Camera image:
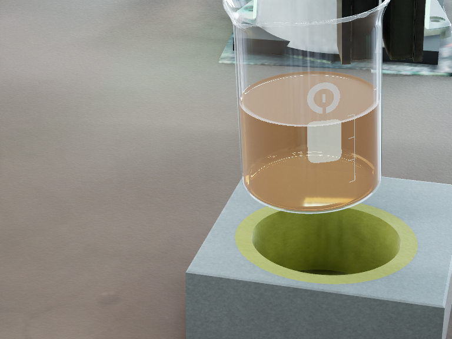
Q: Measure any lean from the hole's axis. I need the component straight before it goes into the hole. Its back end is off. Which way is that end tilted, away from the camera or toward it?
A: Toward the camera.
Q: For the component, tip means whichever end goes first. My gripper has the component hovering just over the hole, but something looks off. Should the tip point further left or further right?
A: Further left.
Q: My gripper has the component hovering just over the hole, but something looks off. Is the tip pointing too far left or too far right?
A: Too far right.
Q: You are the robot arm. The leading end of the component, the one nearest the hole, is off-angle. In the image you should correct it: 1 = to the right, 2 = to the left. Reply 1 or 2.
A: 2
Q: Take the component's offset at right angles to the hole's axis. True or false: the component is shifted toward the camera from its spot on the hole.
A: False
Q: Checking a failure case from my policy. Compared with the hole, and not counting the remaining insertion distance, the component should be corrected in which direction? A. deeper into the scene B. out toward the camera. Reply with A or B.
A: B
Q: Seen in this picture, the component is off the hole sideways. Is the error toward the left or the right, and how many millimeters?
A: Toward the left, 8.4 mm
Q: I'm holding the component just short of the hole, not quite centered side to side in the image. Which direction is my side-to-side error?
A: Leftward.
